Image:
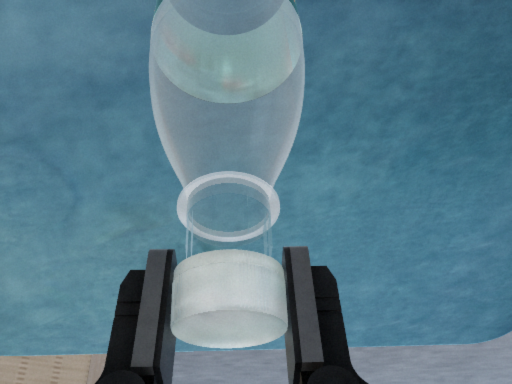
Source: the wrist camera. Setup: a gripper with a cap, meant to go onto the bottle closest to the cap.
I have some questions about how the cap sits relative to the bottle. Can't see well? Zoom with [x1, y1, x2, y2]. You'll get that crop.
[160, 210, 330, 380]
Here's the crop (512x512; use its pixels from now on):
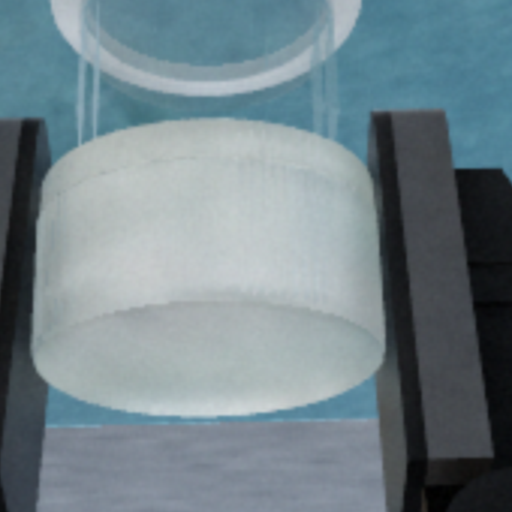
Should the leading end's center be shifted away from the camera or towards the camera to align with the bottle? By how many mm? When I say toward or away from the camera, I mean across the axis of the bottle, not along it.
Towards, 2 mm
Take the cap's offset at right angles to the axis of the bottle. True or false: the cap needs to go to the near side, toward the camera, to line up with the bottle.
True
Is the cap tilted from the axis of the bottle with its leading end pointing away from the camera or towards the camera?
Towards
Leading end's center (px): (207, 191)
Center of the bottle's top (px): (207, 140)
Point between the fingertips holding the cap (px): (209, 225)
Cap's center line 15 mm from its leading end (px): (209, 348)
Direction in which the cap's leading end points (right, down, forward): [-0.03, -0.84, 0.53]
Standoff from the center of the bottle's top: 4 mm
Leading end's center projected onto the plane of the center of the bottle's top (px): (207, 151)
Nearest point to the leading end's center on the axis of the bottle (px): (207, 179)
